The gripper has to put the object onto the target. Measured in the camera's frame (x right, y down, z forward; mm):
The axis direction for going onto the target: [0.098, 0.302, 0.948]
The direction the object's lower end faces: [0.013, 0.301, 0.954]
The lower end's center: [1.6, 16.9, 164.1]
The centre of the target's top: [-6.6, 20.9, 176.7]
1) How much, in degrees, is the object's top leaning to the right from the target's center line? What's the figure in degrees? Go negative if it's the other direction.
5
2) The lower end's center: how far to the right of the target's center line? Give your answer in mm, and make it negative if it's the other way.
9
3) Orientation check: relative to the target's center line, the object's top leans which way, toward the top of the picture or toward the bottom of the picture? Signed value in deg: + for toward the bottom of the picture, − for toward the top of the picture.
0
